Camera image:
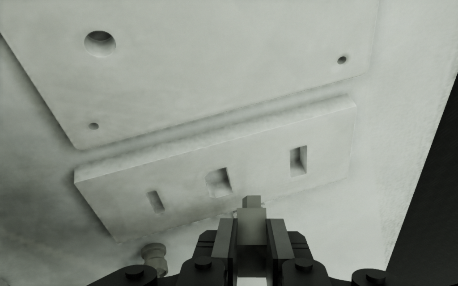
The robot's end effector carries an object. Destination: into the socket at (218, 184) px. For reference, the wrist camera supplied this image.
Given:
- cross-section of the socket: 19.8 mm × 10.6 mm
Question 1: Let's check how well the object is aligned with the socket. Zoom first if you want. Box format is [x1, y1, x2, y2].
[160, 126, 320, 286]
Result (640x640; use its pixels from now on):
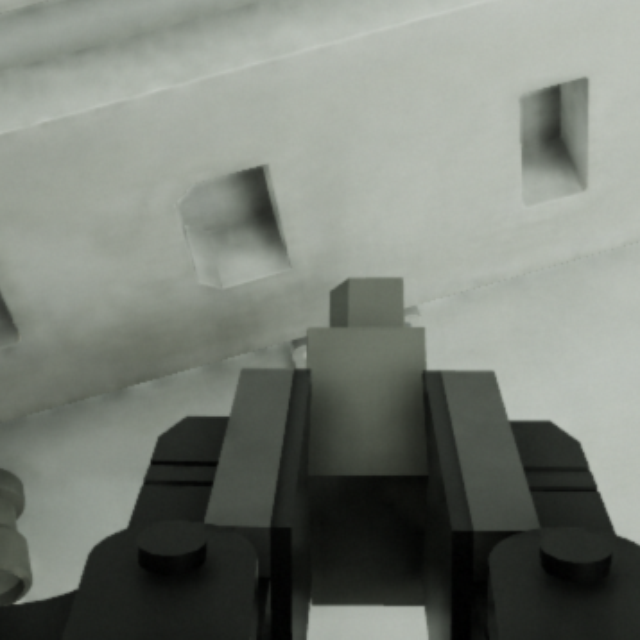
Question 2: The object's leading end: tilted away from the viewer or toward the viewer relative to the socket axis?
Away
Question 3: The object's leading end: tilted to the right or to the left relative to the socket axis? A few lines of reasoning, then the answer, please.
Leading end at (367, 330)
20 mm back along its center line: (368, 484)
If it were straight, that would be at (422, 494)
The difference has a component of 49.3 px to the left
At about 10.12 px/mm, that's 49.3 / 10.12 = 4.9 mm
Its back end leans asin(4.9 / 20) = 14° that way, so its leading end points to the right
Final answer: Right
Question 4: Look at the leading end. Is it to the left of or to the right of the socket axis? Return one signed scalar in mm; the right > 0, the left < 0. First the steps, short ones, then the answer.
Leading end at (367, 330), socket at (233, 232)
Gap along the axis ≈ 13.1 mm
Pushed straight in, it lands at (336, 236)
Its miss has a component of 96.9 px to the right
Scale that way ≈ 8.97 px/mm
Offset = 96.9 / 8.97 = 10.8 mm
Final answer: 10.8
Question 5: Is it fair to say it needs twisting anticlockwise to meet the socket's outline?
Yes
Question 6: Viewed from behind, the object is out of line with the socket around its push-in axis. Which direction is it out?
Clockwise
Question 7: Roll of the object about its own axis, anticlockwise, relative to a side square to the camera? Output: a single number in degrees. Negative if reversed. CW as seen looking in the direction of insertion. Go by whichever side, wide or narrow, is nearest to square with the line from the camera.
1
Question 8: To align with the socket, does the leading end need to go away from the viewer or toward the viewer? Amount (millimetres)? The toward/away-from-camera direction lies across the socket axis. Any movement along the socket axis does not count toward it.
6.4 mm toward
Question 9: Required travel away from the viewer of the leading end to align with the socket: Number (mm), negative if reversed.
-6.4
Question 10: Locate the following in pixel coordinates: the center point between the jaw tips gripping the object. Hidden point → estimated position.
(367, 494)
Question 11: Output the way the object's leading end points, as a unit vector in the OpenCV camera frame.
[0.04, -0.63, 0.77]
